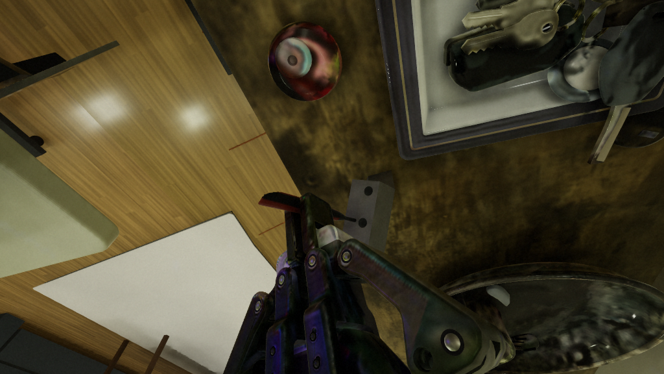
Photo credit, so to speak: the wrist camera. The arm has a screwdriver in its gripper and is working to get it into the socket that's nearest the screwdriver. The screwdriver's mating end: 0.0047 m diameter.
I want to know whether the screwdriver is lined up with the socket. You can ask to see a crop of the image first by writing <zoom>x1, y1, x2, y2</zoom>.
<zoom>300, 180, 400, 280</zoom>
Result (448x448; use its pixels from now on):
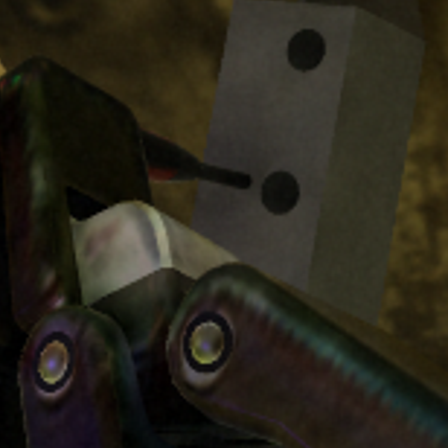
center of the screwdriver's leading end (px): (244, 181)
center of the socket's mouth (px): (279, 192)
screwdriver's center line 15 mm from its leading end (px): (195, 169)
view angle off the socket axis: 30 degrees
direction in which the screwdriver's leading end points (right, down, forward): [0.58, 0.22, 0.78]
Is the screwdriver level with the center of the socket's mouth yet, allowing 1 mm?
yes
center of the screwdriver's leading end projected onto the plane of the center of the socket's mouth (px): (244, 181)
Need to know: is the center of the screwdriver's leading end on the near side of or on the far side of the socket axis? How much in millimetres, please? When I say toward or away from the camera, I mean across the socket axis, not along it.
7 mm to the far side
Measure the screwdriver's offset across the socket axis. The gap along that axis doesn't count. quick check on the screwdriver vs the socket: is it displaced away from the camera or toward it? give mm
away from the camera, 7 mm
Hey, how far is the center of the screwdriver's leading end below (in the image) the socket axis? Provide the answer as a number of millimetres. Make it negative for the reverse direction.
-1
